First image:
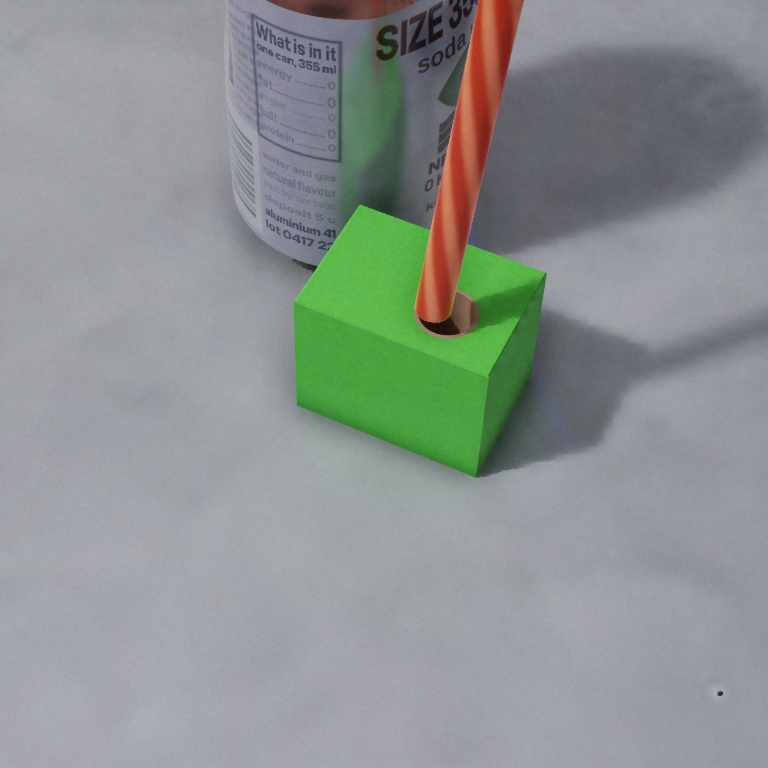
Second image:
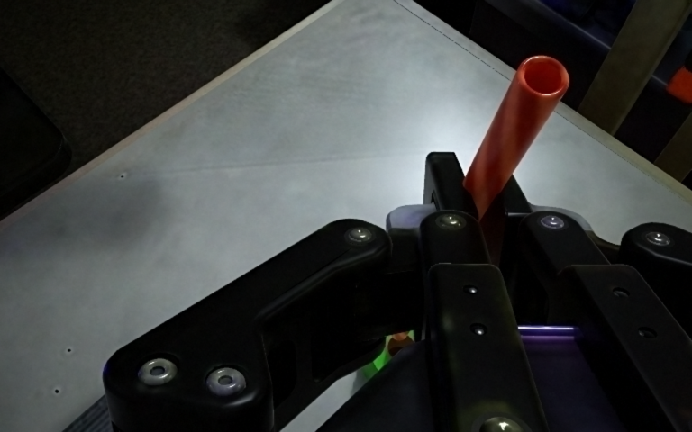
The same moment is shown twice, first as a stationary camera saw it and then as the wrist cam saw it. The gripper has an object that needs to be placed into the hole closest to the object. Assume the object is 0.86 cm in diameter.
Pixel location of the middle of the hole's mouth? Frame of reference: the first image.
(446, 312)

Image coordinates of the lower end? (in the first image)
(432, 310)

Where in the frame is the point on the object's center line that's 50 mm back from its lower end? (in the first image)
(470, 137)

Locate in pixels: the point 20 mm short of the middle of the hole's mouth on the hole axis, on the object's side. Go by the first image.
(451, 256)

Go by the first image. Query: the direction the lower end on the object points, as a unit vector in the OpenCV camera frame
[-0.14, 0.69, 0.71]

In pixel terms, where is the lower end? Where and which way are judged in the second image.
(398, 332)

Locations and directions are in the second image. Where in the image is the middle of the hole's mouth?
(401, 347)

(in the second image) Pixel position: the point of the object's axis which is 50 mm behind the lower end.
(411, 310)

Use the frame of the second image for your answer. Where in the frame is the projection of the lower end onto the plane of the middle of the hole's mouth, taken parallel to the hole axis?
(398, 336)

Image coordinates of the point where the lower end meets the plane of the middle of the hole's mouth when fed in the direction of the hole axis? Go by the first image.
(431, 327)

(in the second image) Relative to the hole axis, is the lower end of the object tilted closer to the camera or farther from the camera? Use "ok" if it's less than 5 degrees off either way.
Farther

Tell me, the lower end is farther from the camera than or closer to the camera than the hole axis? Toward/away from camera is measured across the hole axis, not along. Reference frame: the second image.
Farther

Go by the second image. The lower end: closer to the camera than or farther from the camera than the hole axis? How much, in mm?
Farther, 5.3 mm

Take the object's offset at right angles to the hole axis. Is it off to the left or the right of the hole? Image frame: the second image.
left

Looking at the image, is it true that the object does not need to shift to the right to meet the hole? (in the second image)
No
